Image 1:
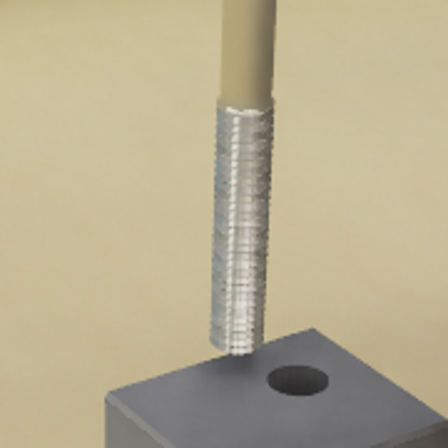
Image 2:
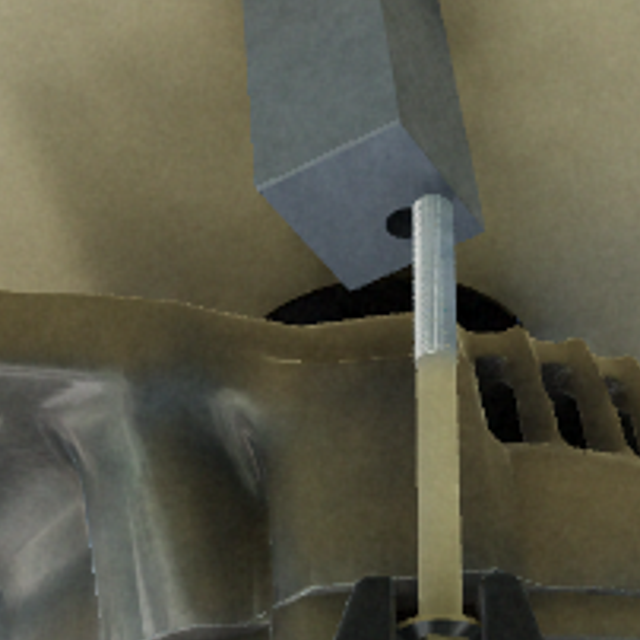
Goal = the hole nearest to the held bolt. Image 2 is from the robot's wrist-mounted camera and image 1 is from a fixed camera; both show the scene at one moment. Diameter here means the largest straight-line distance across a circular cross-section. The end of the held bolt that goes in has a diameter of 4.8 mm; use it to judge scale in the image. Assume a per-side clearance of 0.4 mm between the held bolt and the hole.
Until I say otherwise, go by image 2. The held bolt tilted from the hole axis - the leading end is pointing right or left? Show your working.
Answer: Leading end at (432, 204)
50 mm back along its center line: (439, 565)
If it were straight, that would be at (492, 563)
The difference has a component of 52.3 px left
At about 9.93 px/mm, that's 52.3 / 9.93 = 5.3 mm
Its rear end leans asin(5.3 / 50) = 6° that way, so its leading end points right
Answer: Right

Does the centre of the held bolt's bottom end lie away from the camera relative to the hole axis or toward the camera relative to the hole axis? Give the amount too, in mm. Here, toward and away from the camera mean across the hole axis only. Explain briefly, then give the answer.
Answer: Image 2: leading end at (432, 204), hole at (407, 223)
Image 1: leading end at (236, 344), hole at (298, 380)
Let g be the gap along the axis, d the offset away from image 2's camera, and s the offset to the right in image 2
s ≈ 3.4 mm
In image 2 it looks -1.7 mm out along the axis: 0.73 g + 0.68 d - 0.01 s = -1.7
In image 1 it looks -5.6 mm across the axis (right is positive): 0.96 d - 0.27 s = -5.6
Solving: g = 2.3 mm, d = -4.9 mm
Answer: Toward, 4.9 mm
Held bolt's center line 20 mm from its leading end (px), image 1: (244, 146)
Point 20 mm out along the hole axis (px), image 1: (307, 171)
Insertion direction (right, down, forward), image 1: [0.02, 0.86, 0.51]
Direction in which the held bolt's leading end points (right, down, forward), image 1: [0.02, 0.80, 0.60]
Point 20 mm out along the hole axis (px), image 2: (427, 349)
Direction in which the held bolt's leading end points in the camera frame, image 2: [0.02, -0.80, 0.60]
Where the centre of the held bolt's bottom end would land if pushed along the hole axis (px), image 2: (430, 191)
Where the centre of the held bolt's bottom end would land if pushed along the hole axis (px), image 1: (235, 366)

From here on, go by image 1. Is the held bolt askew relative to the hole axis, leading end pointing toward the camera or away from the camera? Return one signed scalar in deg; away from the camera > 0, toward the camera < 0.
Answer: 6

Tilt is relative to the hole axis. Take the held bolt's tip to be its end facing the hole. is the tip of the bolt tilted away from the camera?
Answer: yes
